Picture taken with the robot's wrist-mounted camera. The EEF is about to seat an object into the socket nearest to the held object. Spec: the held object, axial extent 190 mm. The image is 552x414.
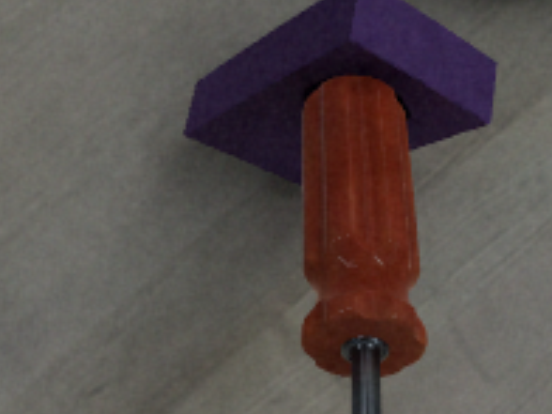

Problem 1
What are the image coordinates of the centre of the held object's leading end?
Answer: (353, 104)
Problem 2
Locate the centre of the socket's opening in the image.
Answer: (356, 105)
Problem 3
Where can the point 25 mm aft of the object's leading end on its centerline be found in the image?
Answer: (356, 164)
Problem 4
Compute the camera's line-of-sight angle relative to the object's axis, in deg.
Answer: 42.2
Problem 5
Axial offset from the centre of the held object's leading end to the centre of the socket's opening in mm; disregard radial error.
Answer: 4.2 mm
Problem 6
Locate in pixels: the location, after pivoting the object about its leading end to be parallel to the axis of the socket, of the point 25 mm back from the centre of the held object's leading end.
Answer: (339, 179)
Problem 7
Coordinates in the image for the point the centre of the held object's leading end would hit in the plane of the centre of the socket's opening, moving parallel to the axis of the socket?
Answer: (355, 92)
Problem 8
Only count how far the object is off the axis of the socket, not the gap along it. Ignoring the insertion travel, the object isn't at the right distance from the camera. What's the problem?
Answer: It's too close to the camera.
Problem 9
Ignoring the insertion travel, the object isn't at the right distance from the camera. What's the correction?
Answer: Move it farther from the camera.
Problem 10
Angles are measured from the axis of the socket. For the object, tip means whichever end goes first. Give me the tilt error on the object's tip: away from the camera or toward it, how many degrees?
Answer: Away from the camera, 19.3°
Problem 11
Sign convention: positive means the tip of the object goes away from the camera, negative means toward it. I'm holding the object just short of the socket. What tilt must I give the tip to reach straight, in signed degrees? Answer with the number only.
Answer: -19.3
